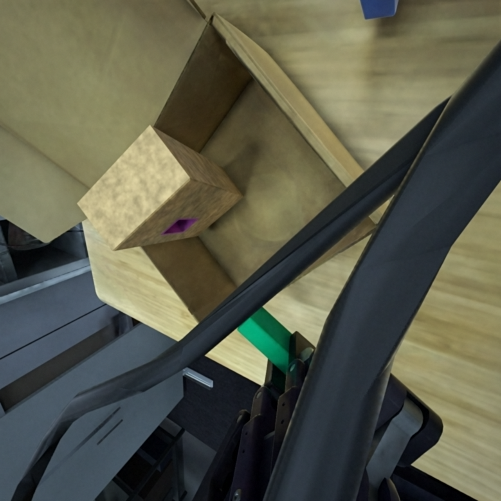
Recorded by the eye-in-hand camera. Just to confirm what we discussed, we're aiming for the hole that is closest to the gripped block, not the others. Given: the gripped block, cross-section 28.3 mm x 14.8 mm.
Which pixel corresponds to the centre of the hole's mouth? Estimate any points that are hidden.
(181,226)

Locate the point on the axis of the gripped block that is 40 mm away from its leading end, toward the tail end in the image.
(285,350)

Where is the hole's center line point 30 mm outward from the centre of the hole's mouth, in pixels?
(205,258)

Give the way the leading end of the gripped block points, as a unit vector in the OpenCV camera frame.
[-0.74, -0.68, -0.01]

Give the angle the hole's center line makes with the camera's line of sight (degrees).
75°

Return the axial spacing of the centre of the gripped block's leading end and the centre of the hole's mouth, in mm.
82.6 mm

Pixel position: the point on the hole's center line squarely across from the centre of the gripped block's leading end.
(247,315)

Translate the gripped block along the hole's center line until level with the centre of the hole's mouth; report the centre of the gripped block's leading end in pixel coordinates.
(181,227)

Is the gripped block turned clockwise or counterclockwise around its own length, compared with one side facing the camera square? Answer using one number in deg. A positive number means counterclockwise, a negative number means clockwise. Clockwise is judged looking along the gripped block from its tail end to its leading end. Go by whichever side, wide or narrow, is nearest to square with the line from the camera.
28

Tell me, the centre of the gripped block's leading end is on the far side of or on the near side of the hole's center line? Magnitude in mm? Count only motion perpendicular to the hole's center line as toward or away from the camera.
Hard to tell from this view: somewhere between 4.0 mm to the near side and 8.0 mm to the far side. I'd look again from closer, or from another side.

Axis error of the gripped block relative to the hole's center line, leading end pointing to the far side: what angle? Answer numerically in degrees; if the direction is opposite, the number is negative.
0

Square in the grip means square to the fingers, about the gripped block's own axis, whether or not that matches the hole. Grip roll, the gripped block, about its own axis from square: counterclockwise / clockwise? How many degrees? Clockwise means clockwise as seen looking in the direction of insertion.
0°

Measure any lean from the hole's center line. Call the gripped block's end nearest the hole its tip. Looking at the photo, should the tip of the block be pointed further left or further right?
It should be pointed further right.

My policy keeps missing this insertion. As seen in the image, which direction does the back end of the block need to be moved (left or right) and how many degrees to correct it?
Left, 10 degrees

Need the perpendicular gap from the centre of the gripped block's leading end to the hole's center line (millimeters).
4.8 mm
